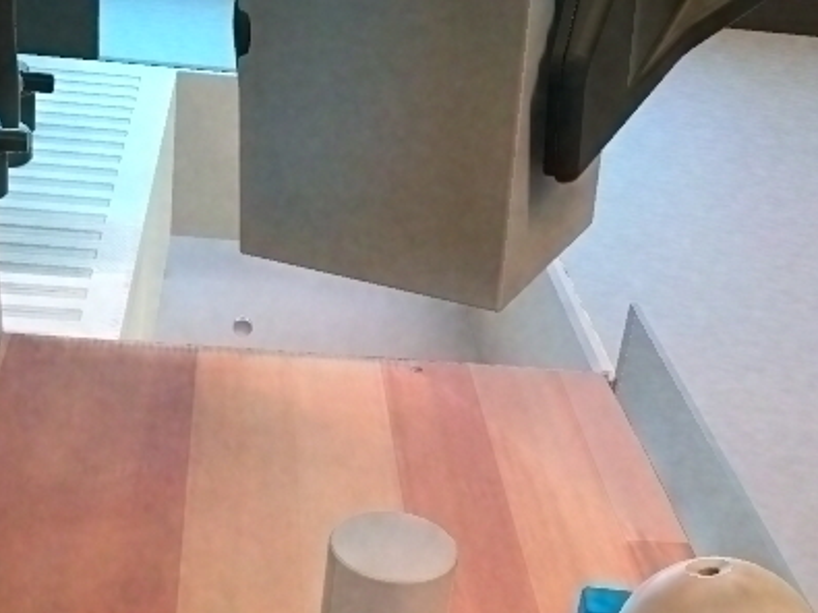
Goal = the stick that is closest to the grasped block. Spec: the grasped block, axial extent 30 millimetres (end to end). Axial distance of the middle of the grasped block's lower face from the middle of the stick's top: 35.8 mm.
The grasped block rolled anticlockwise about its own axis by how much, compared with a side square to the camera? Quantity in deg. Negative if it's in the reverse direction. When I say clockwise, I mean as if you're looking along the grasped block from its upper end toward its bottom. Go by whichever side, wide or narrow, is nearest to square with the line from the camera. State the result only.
-22.3

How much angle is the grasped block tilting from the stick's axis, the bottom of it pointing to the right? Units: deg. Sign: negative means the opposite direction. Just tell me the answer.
3.6

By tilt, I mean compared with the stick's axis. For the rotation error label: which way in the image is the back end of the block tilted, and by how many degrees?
Left, 3.6°

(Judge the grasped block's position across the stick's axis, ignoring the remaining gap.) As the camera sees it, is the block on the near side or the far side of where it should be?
the far side

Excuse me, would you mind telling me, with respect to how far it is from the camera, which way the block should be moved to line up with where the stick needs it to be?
Nearer the camera
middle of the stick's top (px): [393, 543]
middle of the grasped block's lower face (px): [422, 239]
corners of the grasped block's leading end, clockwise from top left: [236, 255], [357, 177], [593, 224], [501, 315]
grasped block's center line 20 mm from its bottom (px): [434, 43]
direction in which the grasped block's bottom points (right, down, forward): [-0.04, 0.85, 0.52]
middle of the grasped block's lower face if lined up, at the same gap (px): [434, 250]
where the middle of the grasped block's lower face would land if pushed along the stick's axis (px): [383, 529]
